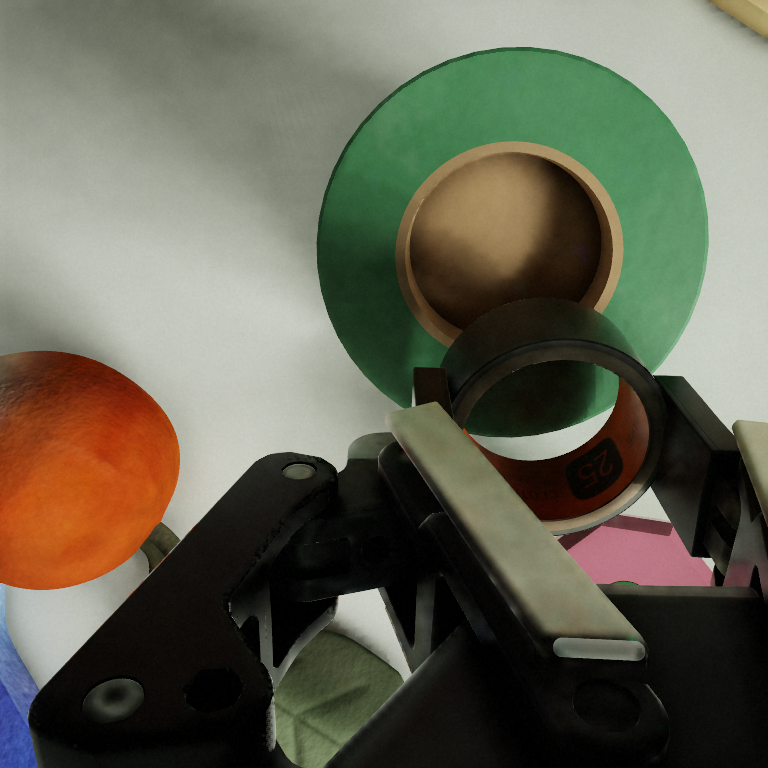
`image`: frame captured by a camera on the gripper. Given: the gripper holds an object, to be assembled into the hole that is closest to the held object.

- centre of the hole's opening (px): (507, 256)
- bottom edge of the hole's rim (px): (503, 355)
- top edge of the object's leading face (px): (544, 294)
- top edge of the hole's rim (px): (512, 149)
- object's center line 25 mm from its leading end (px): (555, 444)
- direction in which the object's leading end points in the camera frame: [0.02, -0.42, 0.91]
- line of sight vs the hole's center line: 8.2°

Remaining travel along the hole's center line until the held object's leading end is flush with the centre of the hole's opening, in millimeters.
Can't tell exactly from nearly end-on: about 0 to 17 mm. A look from the side would help.
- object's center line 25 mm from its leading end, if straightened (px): (547, 428)
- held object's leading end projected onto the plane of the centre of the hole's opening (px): (532, 380)

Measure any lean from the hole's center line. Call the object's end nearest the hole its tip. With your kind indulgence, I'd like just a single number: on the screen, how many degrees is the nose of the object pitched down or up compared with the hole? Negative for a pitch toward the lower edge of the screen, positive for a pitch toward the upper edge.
+8.1°

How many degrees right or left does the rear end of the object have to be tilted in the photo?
4.6° left.

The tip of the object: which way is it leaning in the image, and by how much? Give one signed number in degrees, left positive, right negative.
4.6°

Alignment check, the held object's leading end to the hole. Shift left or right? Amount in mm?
left, 7.4 mm

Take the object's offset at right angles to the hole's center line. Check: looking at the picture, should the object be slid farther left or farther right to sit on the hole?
Farther left

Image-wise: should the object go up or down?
Up

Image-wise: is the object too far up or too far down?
Too far down
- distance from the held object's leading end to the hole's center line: 30.7 mm
